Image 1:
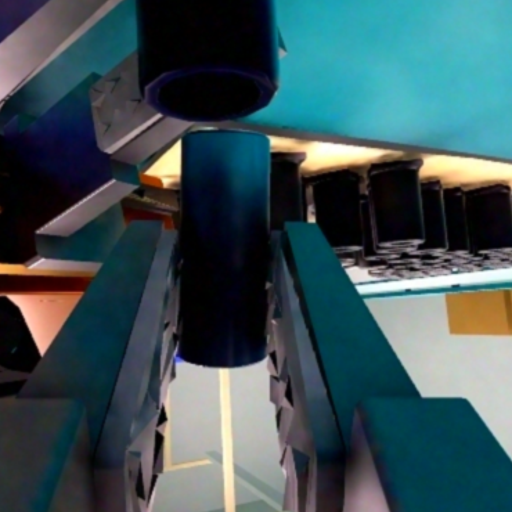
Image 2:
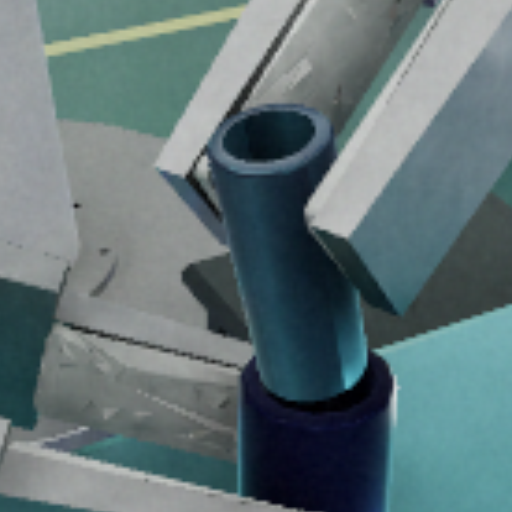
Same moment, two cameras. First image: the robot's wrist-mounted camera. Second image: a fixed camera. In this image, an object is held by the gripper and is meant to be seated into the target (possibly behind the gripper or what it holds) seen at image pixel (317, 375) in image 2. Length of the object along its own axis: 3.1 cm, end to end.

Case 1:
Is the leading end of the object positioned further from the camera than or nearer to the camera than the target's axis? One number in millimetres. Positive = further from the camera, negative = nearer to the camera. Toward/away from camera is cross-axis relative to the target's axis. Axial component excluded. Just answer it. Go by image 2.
-3.8
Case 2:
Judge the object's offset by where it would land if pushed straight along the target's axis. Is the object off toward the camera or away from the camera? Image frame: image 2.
toward the camera
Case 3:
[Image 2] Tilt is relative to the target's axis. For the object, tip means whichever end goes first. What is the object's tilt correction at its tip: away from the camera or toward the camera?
The tip needs 6° toward the camera.
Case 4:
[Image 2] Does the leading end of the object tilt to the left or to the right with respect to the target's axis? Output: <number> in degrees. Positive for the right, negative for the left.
9
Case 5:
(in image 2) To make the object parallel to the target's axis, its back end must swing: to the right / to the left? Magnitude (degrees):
Right, 9°
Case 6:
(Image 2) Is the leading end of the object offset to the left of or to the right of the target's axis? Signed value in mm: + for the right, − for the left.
-0.5
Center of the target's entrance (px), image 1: (209, 97)
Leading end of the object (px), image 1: (225, 136)
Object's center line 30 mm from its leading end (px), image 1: (222, 349)
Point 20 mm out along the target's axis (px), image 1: (216, 243)
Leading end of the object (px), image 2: (313, 366)
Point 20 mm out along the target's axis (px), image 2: (320, 232)
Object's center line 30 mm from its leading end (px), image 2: (270, 144)
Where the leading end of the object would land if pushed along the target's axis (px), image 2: (312, 396)
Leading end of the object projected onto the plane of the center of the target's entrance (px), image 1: (224, 106)
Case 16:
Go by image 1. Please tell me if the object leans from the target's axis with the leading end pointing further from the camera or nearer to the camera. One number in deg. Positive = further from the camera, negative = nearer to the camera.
-10
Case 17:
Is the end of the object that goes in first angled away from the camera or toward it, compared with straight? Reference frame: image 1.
toward
